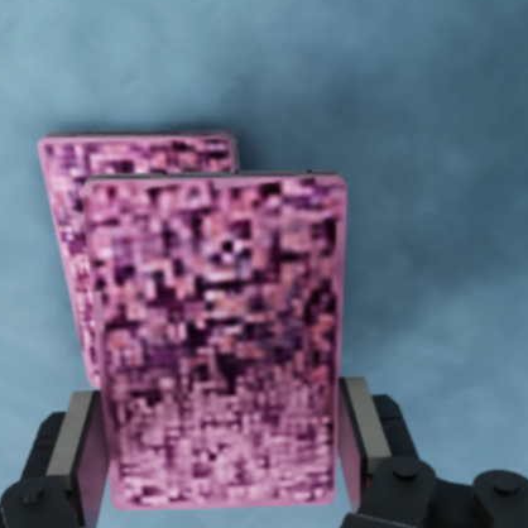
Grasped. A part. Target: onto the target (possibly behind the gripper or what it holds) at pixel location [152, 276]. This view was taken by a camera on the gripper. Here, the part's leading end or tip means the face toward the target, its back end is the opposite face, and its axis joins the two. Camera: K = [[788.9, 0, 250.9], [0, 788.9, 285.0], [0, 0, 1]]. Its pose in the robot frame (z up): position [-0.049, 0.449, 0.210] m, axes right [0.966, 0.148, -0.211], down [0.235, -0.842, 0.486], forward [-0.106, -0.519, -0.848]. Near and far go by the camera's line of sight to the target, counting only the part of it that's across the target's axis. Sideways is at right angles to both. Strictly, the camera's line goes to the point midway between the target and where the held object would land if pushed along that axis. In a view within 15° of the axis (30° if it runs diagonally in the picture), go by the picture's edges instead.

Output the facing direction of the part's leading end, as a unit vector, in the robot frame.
[-0.22, -0.16, -0.96]

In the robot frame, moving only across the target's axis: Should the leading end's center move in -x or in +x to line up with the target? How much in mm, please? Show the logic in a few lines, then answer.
Move right ≈ -25.8 mm, along [0.95, -0.31, 0.00]
Move away from the camera ≈ 22.0 mm, along [-0.31, -0.95, 0.00]
x: -25.8 × 0.95 + 22.0 × -0.31 = -31.3 mm
Answer: -x, 31.3 mm

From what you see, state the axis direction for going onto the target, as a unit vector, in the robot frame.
[0.00, 0.00, -1.00]

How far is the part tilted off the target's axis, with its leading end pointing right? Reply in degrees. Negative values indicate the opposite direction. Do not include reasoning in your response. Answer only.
-9

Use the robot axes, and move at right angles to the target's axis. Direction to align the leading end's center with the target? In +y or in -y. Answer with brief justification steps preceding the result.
Move right ≈ -25.8 mm, along [0.95, -0.31, 0.00]
Move away from the camera ≈ 22.0 mm, along [-0.31, -0.95, 0.00]
y: -25.8 × -0.31 + 22.0 × -0.95 = -12.9 mm
Answer: -y

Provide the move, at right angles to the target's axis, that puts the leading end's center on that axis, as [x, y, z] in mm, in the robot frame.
[-31.4, -12.8, 0.0]

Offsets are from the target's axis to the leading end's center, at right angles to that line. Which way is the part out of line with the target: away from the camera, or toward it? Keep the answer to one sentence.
It is out of line toward the camera.

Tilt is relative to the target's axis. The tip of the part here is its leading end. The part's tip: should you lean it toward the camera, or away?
toward

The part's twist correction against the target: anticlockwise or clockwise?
The twist correction is anticlockwise.

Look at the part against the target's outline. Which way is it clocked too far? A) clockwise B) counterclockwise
A
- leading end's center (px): (219, 347)
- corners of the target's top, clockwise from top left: (34, 137), (232, 135), (257, 399), (89, 388)
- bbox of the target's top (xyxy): [34, 135, 257, 399]
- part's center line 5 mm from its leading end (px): (219, 356)
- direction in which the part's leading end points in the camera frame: [-0.03, -0.39, 0.92]
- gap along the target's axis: 44.6 mm
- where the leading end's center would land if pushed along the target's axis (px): (256, 264)
